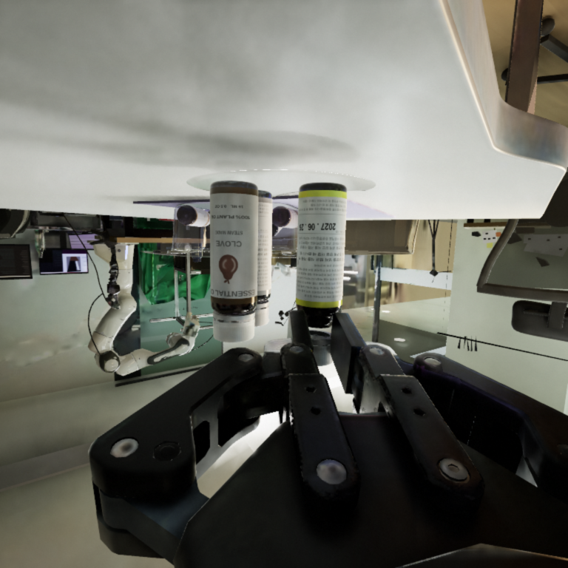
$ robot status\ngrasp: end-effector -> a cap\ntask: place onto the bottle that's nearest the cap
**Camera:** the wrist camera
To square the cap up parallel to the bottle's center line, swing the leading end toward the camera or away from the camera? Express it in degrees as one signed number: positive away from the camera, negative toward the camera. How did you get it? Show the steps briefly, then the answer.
Leading end at (314, 334)
10 mm back along its center line: (313, 352)
If it were straight, that would be at (313, 352)
The difference has a component of 0.3 px toward the camera
At about 0.63 px/mm, that's 0.3 / 0.63 = 0.5 mm
Its tail end leans asin(0.5 / 10) = 3° that way, so its leading end points away from the camera
Answer: -3
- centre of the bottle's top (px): (318, 324)
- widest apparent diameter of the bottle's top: 31 px
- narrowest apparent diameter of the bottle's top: 8 px
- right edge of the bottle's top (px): (333, 324)
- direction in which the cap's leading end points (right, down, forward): [0.05, -0.99, -0.09]
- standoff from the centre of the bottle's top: 5.3 mm
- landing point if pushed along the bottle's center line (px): (314, 324)
